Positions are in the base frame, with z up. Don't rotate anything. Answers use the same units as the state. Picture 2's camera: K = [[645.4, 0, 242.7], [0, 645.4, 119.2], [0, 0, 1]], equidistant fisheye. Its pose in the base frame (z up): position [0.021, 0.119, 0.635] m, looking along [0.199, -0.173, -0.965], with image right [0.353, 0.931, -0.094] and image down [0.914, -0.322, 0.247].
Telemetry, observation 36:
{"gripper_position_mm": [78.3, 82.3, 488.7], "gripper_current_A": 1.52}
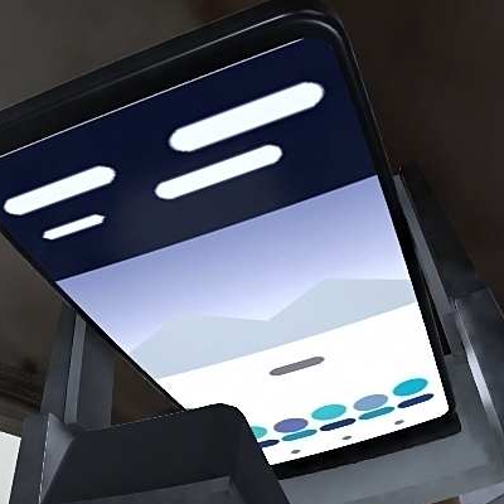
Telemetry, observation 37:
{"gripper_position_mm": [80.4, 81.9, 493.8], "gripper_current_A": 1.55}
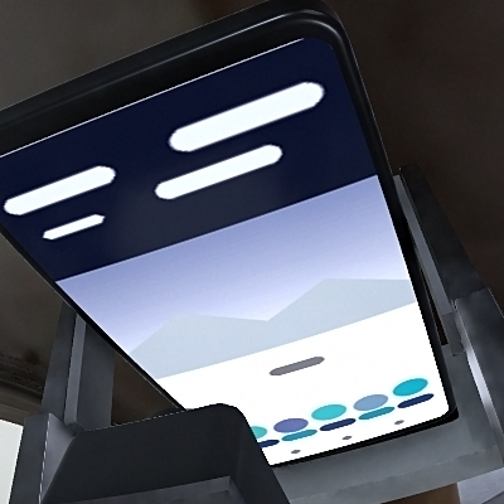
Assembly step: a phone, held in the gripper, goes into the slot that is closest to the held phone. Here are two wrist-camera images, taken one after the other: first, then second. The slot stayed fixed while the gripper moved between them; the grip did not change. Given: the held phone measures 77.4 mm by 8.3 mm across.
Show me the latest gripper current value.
1.55 A
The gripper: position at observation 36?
[78.3, 82.3, 488.7]
